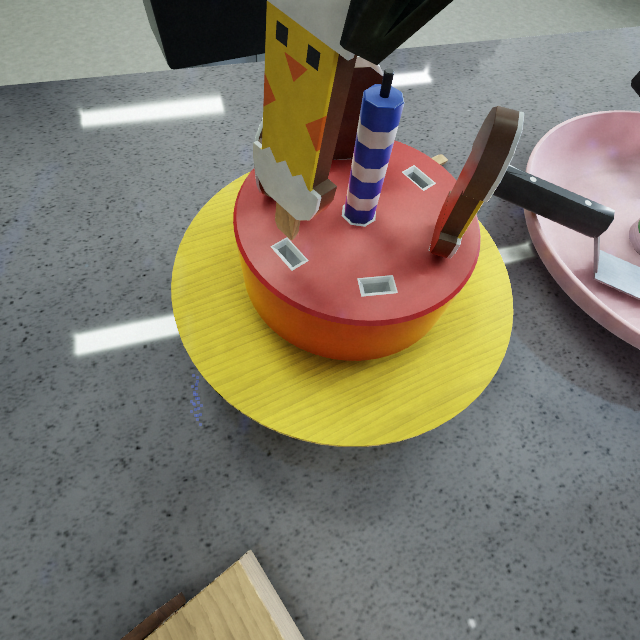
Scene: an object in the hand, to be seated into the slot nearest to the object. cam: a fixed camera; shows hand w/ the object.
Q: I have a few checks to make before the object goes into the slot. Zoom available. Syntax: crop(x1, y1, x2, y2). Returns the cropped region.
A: crop(200, 160, 350, 310)
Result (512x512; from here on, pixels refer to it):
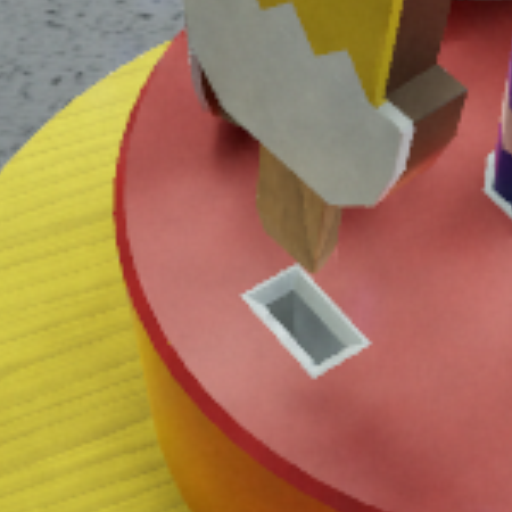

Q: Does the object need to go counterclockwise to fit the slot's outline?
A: No

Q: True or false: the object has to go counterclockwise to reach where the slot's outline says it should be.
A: False.

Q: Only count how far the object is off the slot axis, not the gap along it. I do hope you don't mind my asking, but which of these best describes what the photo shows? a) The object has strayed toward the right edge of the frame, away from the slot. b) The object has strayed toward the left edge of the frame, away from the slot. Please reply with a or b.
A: b

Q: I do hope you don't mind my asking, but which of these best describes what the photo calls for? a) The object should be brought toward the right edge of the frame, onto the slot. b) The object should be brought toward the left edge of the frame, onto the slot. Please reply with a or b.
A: a

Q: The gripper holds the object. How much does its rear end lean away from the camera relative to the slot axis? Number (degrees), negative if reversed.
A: -1

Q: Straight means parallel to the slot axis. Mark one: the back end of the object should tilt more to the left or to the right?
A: left

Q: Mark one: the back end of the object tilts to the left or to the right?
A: right

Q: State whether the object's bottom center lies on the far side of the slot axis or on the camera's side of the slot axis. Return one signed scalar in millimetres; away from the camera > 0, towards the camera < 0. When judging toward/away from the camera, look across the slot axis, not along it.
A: -2.5

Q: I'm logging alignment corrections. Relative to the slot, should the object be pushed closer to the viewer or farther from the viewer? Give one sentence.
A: It should be pushed farther from the viewer.
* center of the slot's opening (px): x=305, y=319
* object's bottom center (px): x=292, y=250
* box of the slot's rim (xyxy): [253, 273, 357, 367]
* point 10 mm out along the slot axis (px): x=304, y=262

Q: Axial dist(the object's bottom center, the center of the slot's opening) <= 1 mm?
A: no
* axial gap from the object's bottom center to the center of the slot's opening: 15.0 mm
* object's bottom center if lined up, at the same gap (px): x=304, y=231
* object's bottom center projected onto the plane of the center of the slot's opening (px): x=294, y=338
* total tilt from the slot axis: 6°
